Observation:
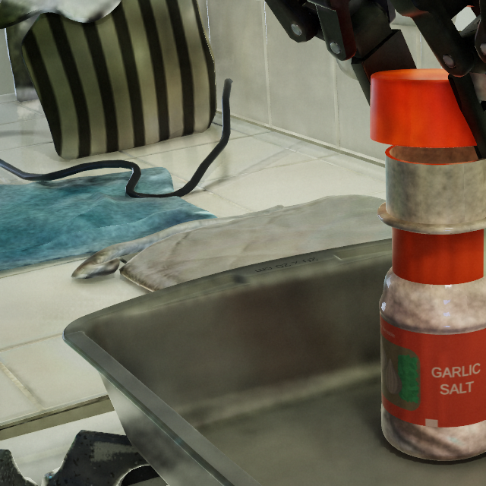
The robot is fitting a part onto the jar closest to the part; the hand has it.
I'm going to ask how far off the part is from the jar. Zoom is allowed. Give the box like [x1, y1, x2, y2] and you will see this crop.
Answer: [276, 20, 486, 230]
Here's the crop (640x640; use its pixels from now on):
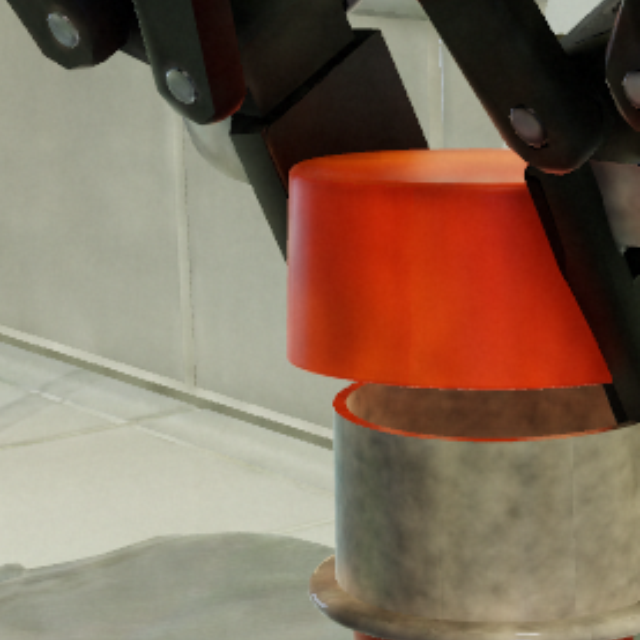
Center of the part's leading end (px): (475, 360)
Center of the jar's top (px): (501, 396)
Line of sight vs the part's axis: 81.5°
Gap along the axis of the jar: 3 mm
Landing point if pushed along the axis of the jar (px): (476, 390)
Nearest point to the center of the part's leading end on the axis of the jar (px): (500, 367)

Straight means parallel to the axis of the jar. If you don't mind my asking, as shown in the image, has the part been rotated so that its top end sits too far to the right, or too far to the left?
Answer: Its top end sits 2.6° too far to the right.

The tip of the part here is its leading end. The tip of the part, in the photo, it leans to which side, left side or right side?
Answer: left

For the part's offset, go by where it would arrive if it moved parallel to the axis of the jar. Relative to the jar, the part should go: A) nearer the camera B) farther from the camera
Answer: A

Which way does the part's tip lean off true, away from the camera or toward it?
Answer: Toward
